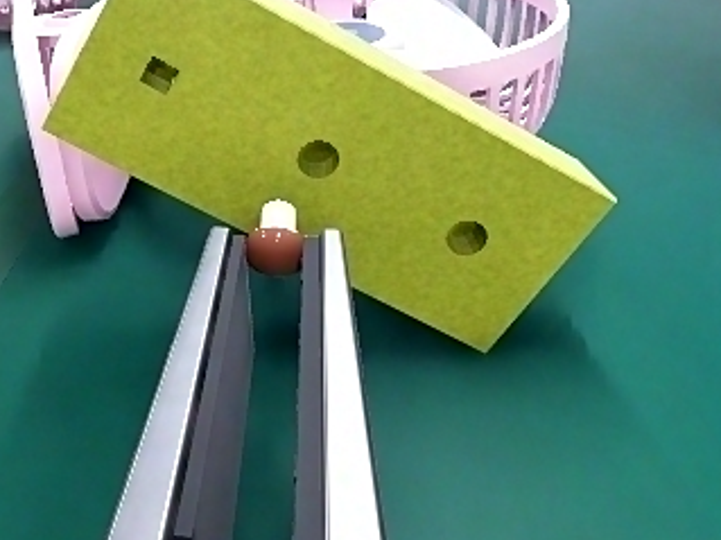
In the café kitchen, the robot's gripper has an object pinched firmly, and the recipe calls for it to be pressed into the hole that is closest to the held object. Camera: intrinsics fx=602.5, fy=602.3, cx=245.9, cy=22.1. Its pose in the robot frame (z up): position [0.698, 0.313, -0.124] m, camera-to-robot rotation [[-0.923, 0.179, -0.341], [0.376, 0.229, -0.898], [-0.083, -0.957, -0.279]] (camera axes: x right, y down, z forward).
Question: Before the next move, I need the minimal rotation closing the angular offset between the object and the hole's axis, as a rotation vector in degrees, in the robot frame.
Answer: [12, -6, 5]

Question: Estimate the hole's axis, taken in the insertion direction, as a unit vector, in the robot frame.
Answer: [-0.41, -0.91, 0.00]

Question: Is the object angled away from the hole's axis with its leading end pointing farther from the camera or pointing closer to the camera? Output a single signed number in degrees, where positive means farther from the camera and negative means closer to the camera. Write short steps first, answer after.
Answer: Leading end at x=278, y=212
10 mm back along its center line: x=276, y=254
If it were straight, that would be at x=279, y=244
The difference has a component of 10.6 px farther from the camera
At about 4.6 px/mm, that's 10.6 / 4.6 = 2.3 mm
Its rear end leans asin(2.3 / 10) = 13° that way, so its leading end points closer to the camera
Answer: -13

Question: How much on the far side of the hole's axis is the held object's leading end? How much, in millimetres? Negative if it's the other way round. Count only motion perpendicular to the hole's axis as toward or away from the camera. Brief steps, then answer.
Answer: Leading end at x=278, y=212, hole at x=318, y=159
Gap along the axis ≈ 23.5 mm
Pushed straight in, it lands at x=276, y=155
Its miss has a component of 8.3 px closer to the camera
Scale that way ≈ 3.76 px/mm
Offset = 8.3 / 3.76 = 2.2 mm
Answer: -2.2

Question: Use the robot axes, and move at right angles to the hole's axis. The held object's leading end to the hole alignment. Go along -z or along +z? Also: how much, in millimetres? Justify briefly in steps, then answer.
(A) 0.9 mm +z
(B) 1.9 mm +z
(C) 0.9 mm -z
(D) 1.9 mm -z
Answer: Move right ≈ 9.7 mm, along [-0.91, 0.41, 0.03]
Move farther from the camera ≈ 2.2 mm, along [-0.03, 0.01, -1.00]
z: 9.7 × 0.03 + 2.2 × -1.0 = -1.9 mm
Answer: D

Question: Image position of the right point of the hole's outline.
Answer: x=339, y=157

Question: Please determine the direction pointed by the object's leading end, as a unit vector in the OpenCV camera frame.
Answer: [0.10, -0.50, 0.86]

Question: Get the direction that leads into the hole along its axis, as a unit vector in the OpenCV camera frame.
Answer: [0.03, -0.28, 0.96]
